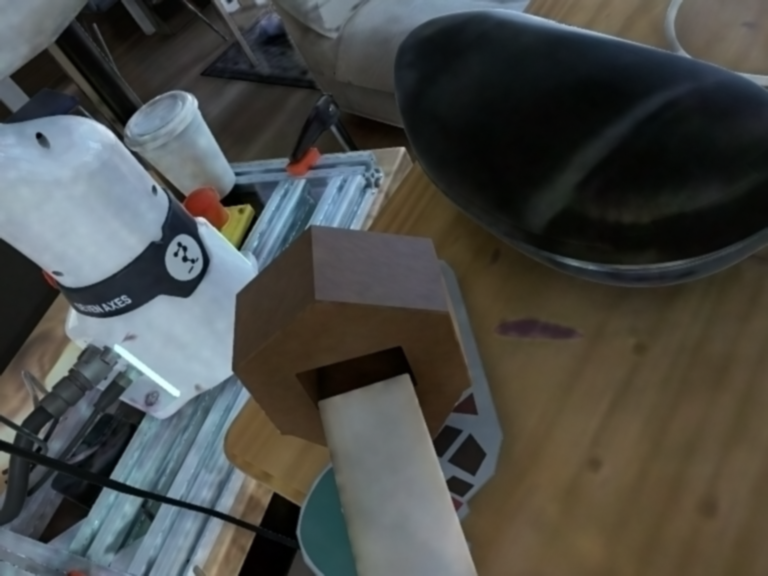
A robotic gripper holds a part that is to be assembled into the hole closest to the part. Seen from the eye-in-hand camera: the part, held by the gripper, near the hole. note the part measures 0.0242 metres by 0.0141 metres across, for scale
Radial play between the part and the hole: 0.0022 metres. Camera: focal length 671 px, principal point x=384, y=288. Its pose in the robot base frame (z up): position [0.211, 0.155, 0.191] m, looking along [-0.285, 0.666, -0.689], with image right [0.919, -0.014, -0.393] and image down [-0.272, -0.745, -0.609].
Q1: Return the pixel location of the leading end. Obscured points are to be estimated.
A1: x=367, y=398
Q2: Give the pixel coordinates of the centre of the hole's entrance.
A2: x=358, y=379
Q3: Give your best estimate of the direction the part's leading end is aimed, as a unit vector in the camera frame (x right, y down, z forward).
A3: [-0.26, -0.75, 0.61]
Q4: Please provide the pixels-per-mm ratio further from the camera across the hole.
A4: 2.3
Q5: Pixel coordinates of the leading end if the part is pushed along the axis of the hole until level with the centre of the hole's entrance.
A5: x=365, y=383
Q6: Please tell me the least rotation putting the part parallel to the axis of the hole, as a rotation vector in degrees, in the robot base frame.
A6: [-8, -1, -6]
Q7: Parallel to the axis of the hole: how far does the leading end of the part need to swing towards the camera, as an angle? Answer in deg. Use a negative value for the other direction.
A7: -5.3
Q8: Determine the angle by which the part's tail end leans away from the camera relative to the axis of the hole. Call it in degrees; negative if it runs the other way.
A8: 5.3
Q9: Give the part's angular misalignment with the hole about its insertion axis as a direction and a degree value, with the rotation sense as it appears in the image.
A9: clockwise 5.9 deg
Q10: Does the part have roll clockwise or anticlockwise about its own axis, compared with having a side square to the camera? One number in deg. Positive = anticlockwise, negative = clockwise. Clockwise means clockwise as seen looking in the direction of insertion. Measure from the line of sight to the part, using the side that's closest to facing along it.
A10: 2.2
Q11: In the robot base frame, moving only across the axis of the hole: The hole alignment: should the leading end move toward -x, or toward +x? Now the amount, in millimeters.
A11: -x, 1 mm
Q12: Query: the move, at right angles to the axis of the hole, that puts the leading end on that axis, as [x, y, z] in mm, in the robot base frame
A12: [-1.1, -0.1, 2.6]
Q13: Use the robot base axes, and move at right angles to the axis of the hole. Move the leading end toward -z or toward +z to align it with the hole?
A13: +z
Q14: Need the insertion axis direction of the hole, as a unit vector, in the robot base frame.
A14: [-0.11, 0.99, 0.00]
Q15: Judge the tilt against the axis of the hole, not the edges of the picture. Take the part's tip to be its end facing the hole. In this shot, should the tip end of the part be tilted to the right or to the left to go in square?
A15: It should be tilted to the right.
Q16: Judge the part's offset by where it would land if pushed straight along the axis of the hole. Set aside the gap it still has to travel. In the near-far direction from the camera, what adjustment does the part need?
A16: Move it nearer the camera.
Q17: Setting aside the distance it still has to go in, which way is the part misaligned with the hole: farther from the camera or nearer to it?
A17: Farther
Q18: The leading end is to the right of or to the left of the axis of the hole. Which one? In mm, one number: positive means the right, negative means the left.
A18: 2
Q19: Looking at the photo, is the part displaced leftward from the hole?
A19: No
